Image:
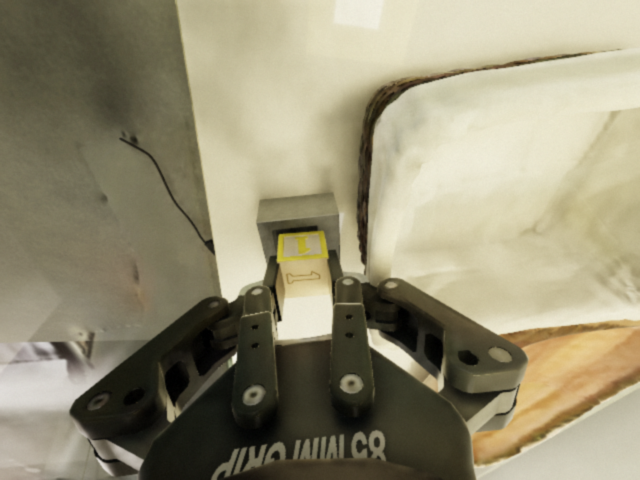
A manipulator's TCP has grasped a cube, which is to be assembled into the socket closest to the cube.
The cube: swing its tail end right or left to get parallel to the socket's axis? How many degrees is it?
Right, 1 degree
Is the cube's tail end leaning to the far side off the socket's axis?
No
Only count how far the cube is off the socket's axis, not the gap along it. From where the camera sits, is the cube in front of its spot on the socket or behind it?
behind
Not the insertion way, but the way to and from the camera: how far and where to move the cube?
2 mm closer to the camera
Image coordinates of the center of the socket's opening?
(297, 246)
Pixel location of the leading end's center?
(302, 250)
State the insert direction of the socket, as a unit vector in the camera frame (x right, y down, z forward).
[-0.10, -0.61, 0.79]
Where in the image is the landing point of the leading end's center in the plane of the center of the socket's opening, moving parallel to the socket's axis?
(302, 247)
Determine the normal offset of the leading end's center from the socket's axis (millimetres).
4 mm
